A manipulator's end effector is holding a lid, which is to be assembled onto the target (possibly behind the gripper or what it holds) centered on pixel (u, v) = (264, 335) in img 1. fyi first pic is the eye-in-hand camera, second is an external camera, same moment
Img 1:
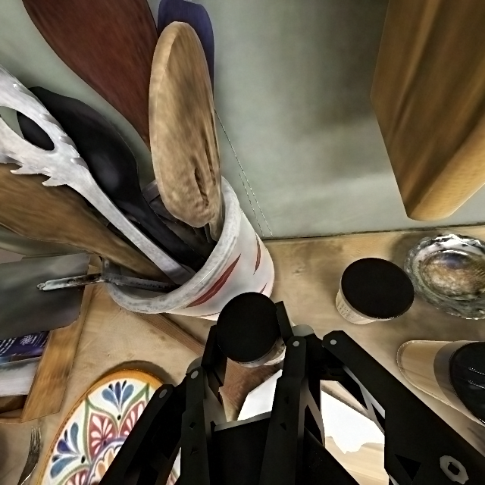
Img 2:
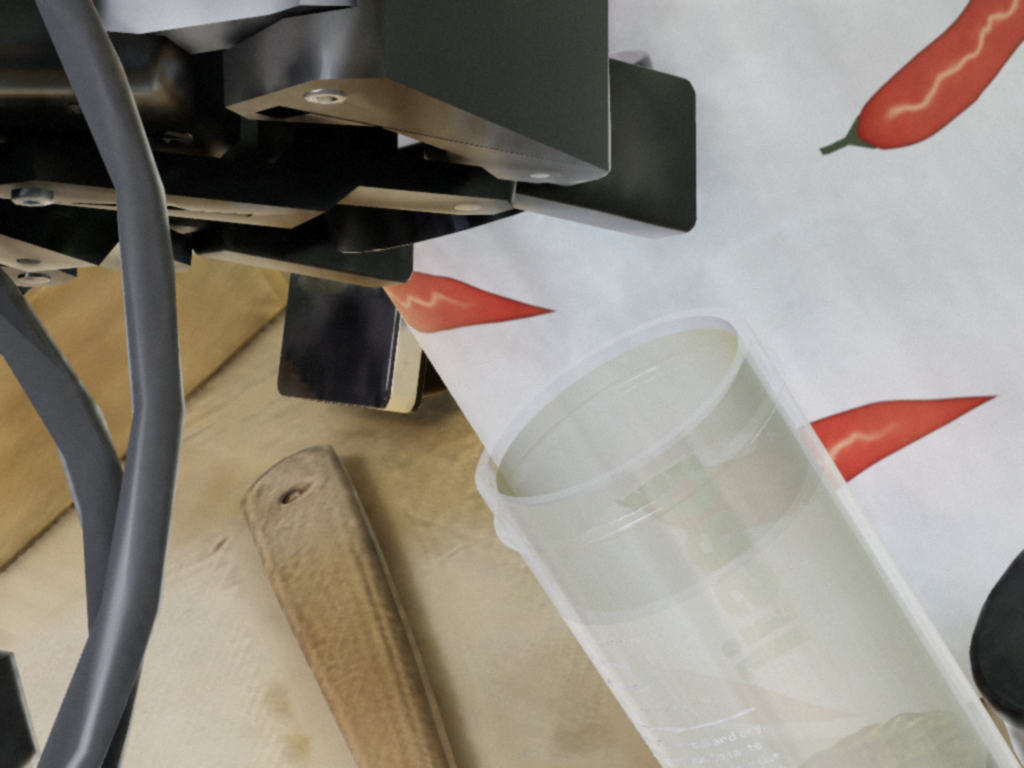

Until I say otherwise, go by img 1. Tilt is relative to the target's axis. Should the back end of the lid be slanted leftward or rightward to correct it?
It should be slanted rightward.

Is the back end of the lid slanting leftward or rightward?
It slants leftward.

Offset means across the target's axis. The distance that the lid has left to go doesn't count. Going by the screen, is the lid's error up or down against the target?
The error is up on the screen.

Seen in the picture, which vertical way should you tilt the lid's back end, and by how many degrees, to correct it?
Down, 17°

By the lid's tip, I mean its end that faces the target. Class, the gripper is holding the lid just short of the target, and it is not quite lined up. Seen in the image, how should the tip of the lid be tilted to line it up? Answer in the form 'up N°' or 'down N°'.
up 17°

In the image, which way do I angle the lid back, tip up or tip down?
Tip up
